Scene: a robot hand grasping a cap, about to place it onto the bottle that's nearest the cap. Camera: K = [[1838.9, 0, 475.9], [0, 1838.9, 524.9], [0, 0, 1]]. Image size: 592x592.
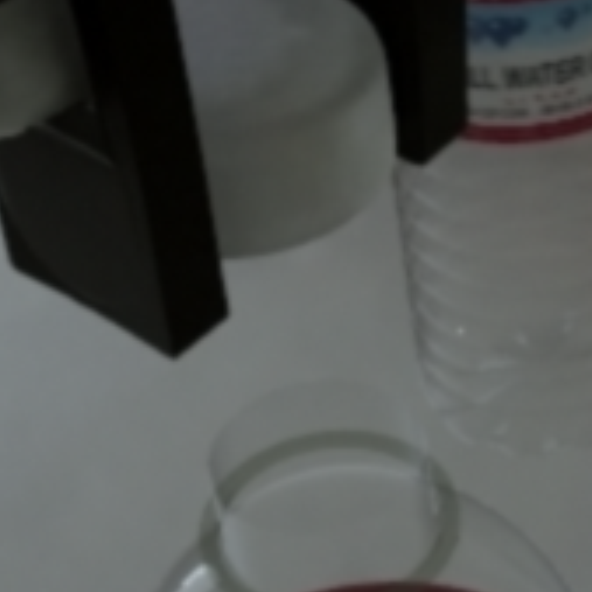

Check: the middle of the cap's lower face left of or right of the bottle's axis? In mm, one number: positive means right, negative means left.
-1.7
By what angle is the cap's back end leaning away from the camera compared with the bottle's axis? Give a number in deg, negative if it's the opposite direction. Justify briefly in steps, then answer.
Leading end at [240, 160]
10 mm back along its center line: [224, 67]
If it were straight, that would be at [220, 65]
The difference has a component of 1.8 px closer to the camera
At about 6.36 px/mm, that's 1.8 / 6.36 = 0.3 mm
Its back end leans asin(0.3 / 10) = 2° that way, so its leading end points farther from the camera
=> -2
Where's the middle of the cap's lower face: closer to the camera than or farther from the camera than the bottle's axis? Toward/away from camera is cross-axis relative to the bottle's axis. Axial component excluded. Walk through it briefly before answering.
Leading end at [240, 160], bottle at [316, 454]
Gap along the axis ≈ 32.9 mm
Pushed straight on, it lands at [292, 421]
Its miss has a component of 36.6 px farther from the camera
Scale that way ≈ 6.72 px/mm
Offset = 36.6 / 6.72 = 5.4 mm
=> Farther
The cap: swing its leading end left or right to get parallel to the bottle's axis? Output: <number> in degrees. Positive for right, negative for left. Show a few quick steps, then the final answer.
Leading end at [240, 160]
10 mm back along its center line: [224, 67]
If it were straight, that would be at [220, 65]
The difference has a component of 3.7 px right
At about 11.6 px/mm, that's 3.7 / 11.6 = 0.3 mm
Its back end leans asin(0.3 / 10) = 2° that way, so its leading end points left
=> 2
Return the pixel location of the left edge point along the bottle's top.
[206, 475]
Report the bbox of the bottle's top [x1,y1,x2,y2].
[207, 380, 424, 534]
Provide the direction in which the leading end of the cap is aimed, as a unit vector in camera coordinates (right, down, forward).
[0.04, 0.66, 0.75]
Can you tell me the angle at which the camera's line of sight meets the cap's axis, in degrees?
53
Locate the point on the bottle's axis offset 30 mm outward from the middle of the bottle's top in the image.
[271, 218]
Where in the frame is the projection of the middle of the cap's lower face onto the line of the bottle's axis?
[266, 192]
